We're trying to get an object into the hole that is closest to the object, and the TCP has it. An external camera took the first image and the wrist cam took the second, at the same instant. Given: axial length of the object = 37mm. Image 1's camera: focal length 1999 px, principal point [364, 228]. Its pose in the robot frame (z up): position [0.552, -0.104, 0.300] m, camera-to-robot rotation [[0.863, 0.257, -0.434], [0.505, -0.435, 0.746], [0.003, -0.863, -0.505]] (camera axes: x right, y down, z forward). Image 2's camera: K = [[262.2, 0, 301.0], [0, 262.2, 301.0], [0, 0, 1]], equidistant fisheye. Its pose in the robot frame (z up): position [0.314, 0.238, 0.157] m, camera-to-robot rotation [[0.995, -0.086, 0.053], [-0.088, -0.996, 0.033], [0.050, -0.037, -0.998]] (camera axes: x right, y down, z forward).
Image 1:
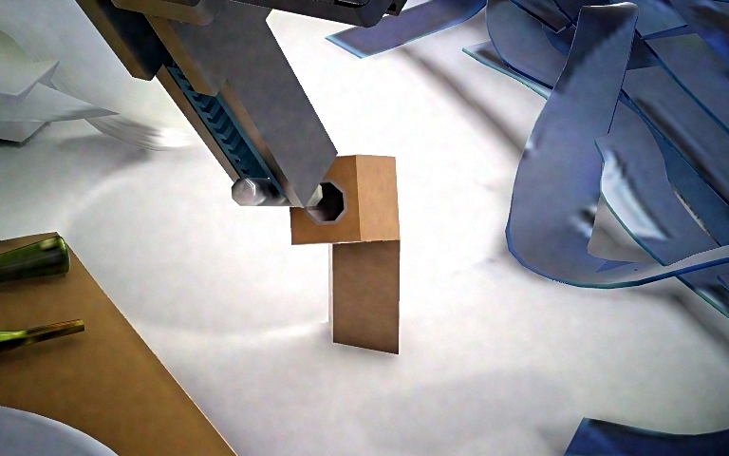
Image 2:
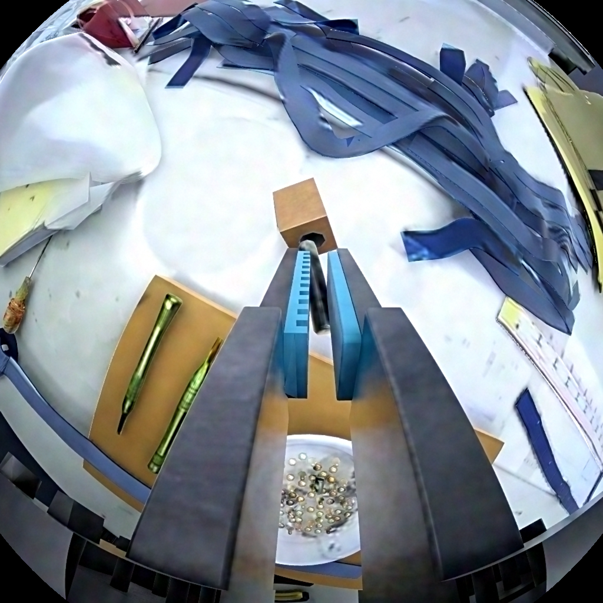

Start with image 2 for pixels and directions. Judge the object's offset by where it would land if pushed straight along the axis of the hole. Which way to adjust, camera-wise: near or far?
Far.
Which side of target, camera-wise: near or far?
Near.
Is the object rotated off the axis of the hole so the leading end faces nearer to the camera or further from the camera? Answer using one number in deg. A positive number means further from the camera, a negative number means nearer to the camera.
0
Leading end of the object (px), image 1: [311, 193]
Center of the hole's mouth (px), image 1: [324, 201]
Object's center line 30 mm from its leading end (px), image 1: [256, 192]
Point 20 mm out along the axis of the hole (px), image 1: [290, 201]
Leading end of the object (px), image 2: [306, 244]
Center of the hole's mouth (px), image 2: [312, 241]
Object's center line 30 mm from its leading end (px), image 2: [320, 312]
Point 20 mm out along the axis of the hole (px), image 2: [322, 281]
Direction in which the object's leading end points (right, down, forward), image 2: [-0.15, -0.87, 0.48]
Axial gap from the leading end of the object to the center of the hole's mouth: 2.7 mm
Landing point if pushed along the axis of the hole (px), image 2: [305, 239]
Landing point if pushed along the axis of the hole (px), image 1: [316, 193]
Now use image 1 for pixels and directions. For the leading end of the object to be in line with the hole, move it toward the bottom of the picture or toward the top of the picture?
Down
